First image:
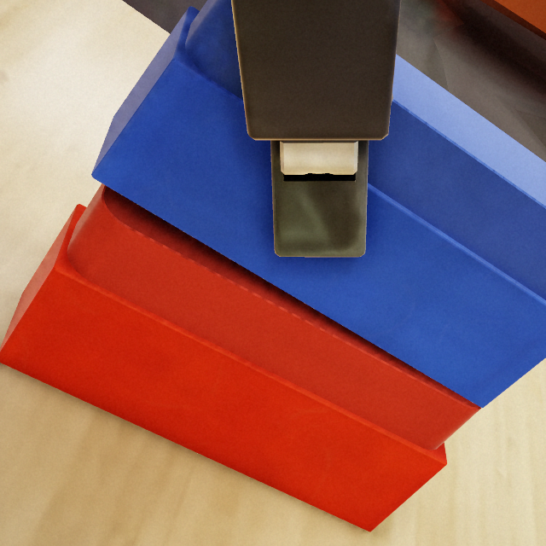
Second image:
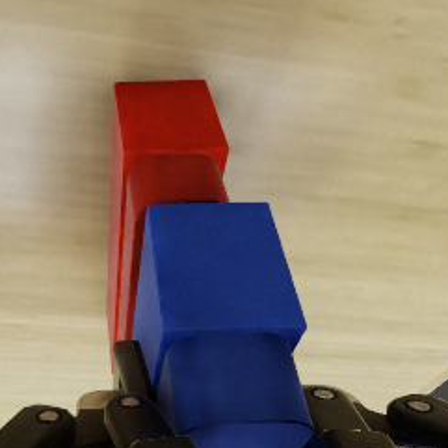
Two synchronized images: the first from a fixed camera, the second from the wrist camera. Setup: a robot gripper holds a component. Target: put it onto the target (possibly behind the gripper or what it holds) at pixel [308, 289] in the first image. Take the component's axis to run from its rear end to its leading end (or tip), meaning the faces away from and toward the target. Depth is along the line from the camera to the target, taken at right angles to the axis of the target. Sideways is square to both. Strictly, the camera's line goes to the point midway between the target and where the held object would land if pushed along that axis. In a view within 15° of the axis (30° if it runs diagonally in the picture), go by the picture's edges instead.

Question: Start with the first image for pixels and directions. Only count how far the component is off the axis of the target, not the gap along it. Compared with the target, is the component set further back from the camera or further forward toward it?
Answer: Further back
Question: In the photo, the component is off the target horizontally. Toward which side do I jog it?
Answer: The right side
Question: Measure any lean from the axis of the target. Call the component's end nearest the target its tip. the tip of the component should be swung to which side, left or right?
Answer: right
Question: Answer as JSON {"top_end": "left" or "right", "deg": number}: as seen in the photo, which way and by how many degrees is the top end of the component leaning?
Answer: {"top_end": "right", "deg": 3.0}
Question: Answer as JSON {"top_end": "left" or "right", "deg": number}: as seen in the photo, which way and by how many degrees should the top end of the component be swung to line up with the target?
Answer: {"top_end": "left", "deg": 3.0}
